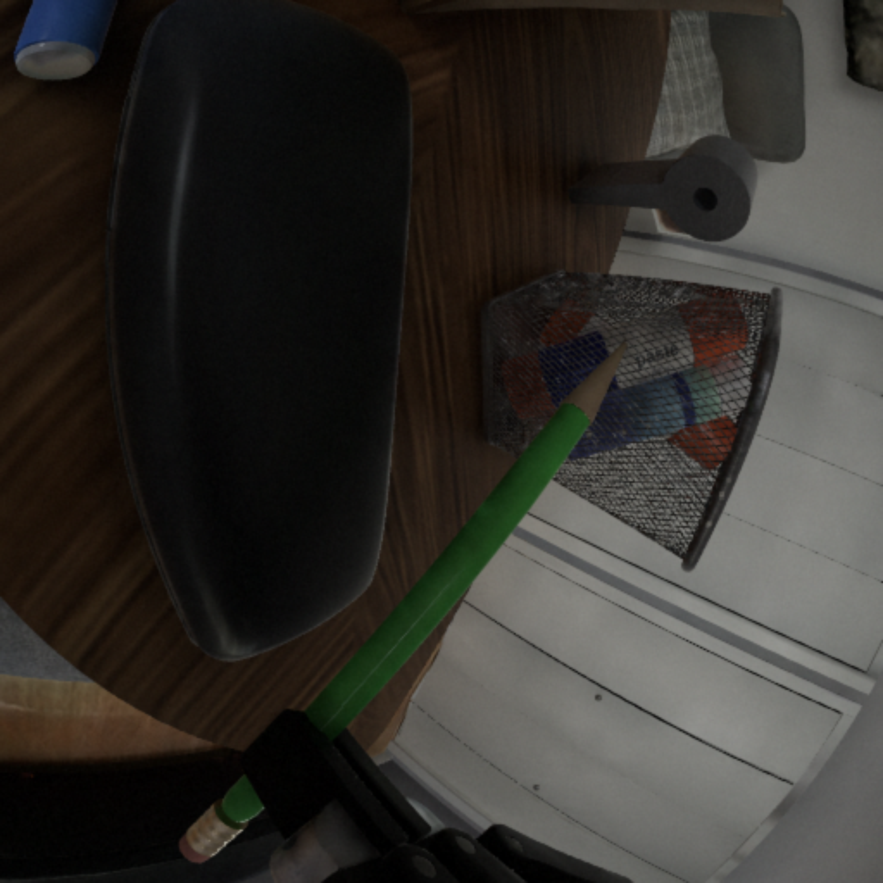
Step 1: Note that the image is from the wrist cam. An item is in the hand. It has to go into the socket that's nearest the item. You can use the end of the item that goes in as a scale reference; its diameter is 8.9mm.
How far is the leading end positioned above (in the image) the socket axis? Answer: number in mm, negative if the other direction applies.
-2.5
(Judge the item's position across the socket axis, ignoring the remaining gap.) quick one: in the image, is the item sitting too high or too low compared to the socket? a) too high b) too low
b
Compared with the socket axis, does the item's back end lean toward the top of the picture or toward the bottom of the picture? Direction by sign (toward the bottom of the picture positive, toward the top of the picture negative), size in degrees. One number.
12
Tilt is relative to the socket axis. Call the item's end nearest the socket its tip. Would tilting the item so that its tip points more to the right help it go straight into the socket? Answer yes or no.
no
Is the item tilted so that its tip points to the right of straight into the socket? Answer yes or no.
yes
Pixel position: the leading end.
(625, 343)
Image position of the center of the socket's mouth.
(705, 199)
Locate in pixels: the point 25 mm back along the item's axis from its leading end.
(575, 414)
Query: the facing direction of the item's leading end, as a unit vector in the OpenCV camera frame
[0.63, -0.75, 0.20]
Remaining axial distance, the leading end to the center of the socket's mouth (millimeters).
114.4 mm
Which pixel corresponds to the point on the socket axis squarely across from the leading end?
(623, 334)
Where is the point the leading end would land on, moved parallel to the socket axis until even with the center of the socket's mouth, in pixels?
(706, 205)
